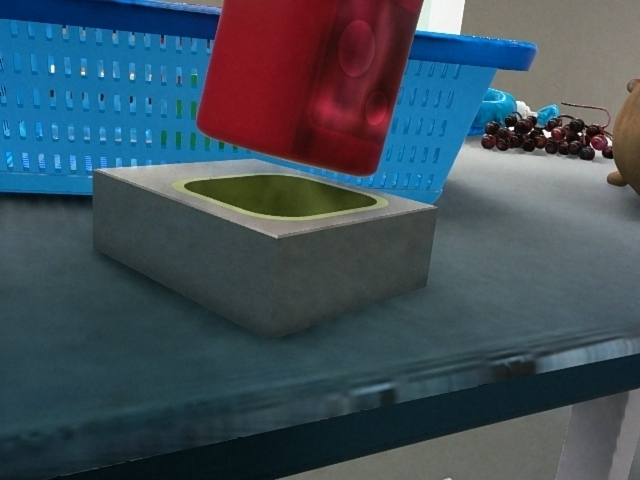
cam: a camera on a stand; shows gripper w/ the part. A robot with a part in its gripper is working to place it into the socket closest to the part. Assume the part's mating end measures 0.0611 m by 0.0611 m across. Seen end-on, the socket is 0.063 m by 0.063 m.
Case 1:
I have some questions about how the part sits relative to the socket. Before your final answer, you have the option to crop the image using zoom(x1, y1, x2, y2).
zoom(120, 0, 450, 330)
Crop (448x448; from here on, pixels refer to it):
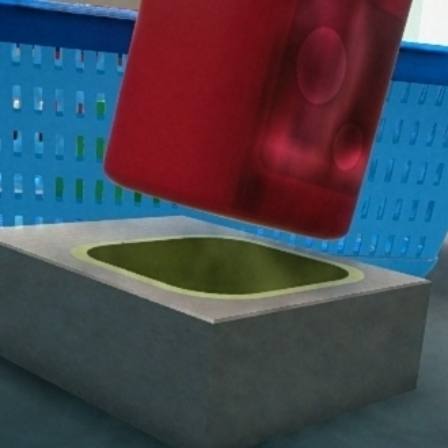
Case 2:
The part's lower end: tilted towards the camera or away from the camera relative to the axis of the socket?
Towards
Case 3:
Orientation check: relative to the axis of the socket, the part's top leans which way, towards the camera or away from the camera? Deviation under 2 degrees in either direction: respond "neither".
Away
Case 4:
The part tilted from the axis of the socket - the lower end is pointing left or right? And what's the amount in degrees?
Left, 9.7 degrees
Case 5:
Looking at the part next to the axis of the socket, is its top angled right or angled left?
Right
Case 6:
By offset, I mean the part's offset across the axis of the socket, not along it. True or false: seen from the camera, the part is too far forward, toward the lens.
False
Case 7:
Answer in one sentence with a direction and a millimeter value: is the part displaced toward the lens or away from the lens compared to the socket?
It is displaced 5.0 mm away from the lens.
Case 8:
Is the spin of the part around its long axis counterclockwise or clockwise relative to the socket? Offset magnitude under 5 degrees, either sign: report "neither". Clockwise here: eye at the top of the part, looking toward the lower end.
neither
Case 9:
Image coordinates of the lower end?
(223, 213)
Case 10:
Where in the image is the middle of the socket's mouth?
(219, 261)
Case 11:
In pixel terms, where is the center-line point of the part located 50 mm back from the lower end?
(267, 41)
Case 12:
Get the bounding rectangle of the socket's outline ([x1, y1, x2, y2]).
[64, 234, 371, 300]
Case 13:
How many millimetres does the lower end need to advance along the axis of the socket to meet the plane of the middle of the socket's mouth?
13.3 mm
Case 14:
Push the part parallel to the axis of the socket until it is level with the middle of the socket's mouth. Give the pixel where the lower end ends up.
(220, 258)
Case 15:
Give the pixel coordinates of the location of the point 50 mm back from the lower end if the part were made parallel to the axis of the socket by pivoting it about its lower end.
(237, 33)
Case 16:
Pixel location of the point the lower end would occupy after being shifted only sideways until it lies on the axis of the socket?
(222, 216)
